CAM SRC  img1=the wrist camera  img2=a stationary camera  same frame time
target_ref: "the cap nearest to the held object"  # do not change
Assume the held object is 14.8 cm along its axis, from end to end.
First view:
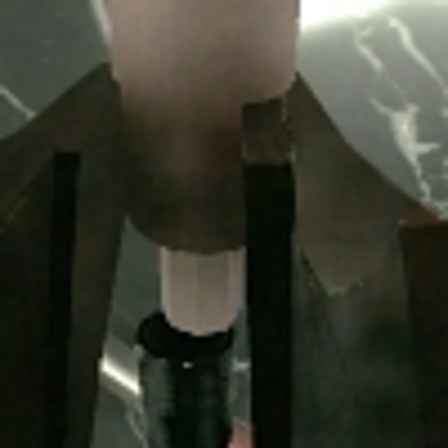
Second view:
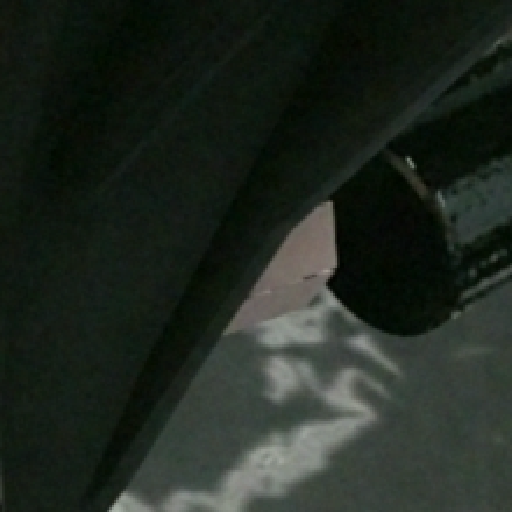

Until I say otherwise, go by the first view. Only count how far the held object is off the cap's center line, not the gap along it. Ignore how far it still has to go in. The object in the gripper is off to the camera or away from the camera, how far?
To the camera, 3.2 mm.
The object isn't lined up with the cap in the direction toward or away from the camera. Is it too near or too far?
Too near
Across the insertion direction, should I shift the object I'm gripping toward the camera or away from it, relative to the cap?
I should shift it away from the camera.
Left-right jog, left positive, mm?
2.6 mm
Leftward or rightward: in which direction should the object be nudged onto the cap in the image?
Leftward
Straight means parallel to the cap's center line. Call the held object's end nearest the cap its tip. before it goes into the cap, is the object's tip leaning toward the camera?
no
